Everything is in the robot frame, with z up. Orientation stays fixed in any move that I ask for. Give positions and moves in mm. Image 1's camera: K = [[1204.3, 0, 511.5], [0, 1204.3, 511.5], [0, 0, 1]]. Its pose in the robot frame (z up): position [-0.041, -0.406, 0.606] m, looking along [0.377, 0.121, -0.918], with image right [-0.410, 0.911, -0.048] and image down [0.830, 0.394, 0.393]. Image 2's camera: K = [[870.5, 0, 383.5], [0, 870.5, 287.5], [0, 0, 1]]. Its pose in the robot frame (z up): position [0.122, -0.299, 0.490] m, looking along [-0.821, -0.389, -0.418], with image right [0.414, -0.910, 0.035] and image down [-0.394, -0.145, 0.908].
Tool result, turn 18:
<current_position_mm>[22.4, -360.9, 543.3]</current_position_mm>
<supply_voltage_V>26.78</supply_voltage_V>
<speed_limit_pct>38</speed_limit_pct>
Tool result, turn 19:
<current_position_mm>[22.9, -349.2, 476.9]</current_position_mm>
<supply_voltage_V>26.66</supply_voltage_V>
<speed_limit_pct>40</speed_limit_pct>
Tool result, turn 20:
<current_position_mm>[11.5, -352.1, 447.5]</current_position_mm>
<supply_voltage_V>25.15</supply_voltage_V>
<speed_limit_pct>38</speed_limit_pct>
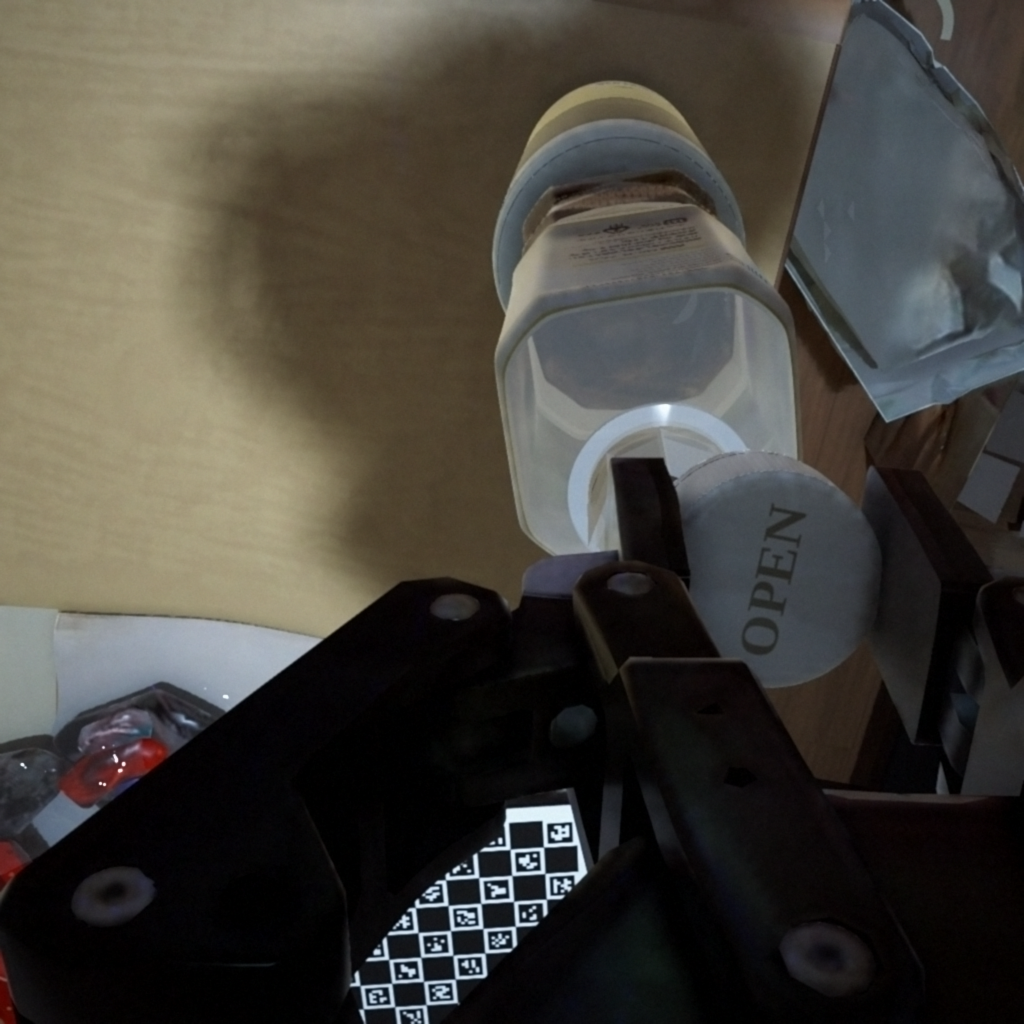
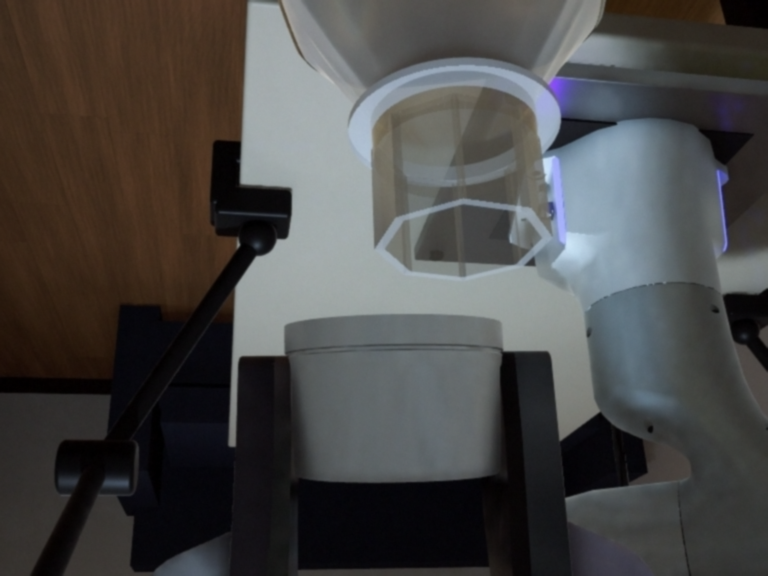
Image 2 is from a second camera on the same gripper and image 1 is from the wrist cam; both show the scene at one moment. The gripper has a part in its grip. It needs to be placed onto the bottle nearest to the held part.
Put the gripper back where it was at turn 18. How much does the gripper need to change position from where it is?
[10.9, -8.8, 95.8]
